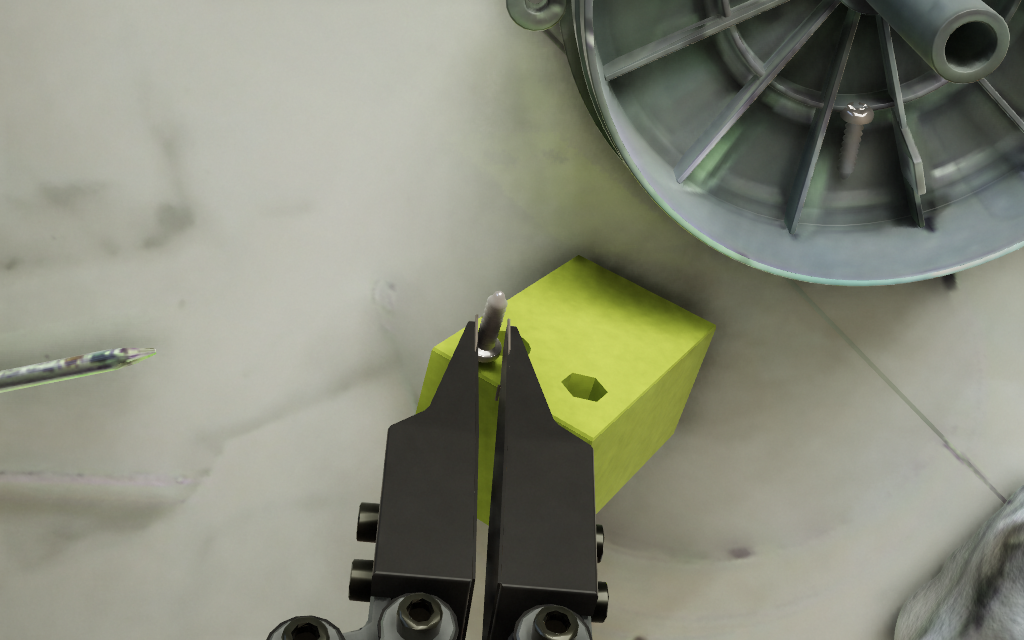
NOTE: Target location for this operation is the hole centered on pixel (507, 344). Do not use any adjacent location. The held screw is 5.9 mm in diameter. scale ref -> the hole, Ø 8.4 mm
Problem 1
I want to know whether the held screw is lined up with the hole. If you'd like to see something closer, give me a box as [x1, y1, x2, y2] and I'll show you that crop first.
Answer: [380, 200, 610, 430]
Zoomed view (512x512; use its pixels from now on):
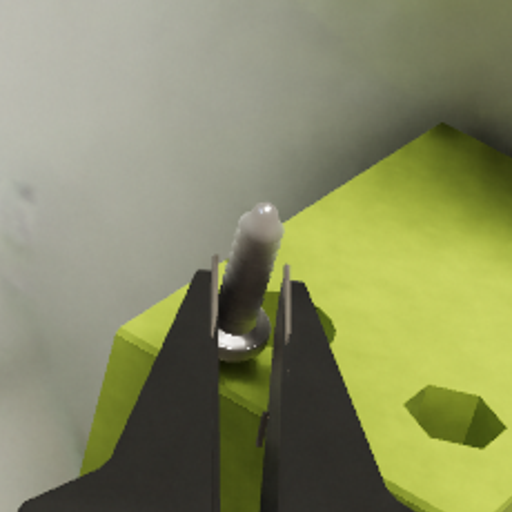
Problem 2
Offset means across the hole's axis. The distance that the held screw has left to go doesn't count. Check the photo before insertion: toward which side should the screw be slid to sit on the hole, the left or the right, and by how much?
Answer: The right, 3.8 mm
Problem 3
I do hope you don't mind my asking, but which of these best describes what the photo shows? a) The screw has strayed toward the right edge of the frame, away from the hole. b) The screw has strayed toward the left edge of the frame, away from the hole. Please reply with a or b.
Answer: b
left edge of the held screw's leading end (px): [189, 329]
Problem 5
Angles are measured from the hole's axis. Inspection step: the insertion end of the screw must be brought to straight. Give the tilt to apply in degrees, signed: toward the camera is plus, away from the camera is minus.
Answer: 14°
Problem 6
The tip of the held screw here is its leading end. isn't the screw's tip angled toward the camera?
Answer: no
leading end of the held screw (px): [227, 340]
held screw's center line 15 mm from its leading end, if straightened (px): [274, 175]
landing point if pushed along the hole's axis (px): [222, 359]
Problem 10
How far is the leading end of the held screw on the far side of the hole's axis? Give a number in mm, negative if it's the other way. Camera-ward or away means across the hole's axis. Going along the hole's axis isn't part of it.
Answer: -7.8
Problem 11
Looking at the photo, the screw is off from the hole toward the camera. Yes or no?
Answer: Yes
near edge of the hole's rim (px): [276, 349]
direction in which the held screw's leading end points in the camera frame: [-0.21, 0.68, 0.70]
